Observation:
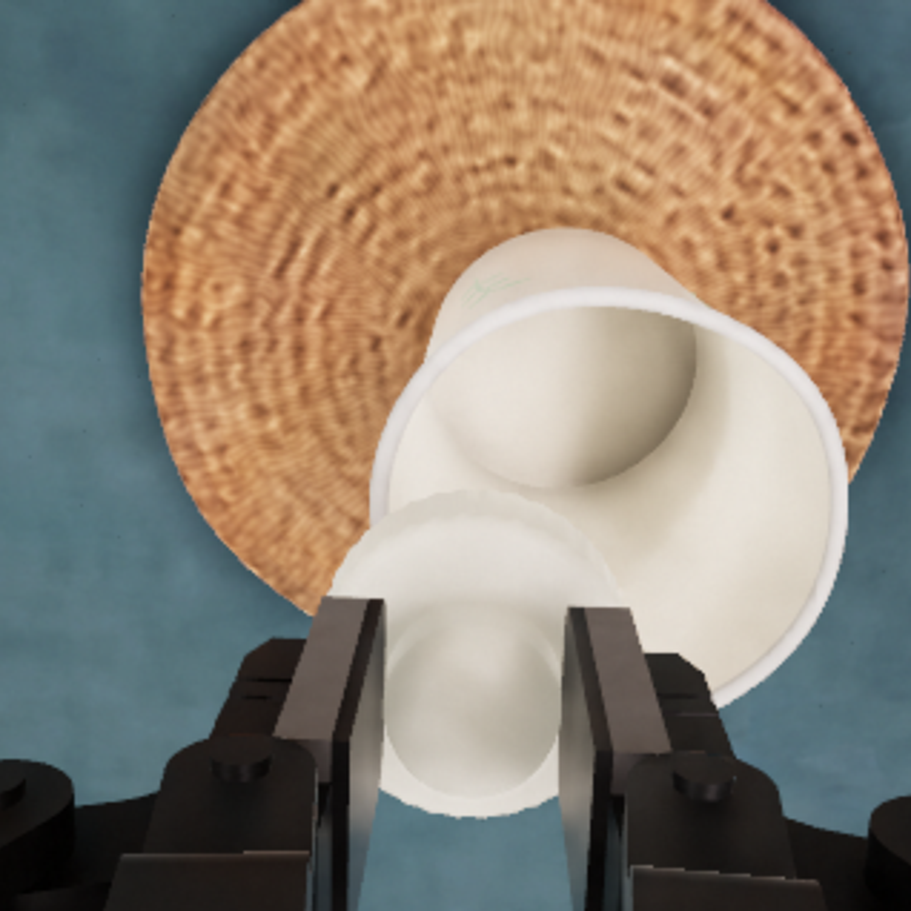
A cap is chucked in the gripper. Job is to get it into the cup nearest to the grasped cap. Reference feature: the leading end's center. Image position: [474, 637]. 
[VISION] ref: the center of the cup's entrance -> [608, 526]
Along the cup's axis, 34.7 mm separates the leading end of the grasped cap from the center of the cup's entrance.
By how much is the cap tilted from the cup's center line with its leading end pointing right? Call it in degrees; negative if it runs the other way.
+1
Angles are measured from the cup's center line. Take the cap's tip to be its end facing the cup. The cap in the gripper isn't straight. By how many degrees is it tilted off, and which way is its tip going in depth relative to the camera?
12°, tip away from the camera
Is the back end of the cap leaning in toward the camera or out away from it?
toward
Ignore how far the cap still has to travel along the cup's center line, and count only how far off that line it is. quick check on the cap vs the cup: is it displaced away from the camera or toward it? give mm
toward the camera, 5.0 mm
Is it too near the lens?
Yes
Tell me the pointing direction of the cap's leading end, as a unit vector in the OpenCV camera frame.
[0.01, -0.18, 0.98]
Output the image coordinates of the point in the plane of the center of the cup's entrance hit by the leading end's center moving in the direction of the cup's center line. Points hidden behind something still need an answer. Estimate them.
[463, 525]
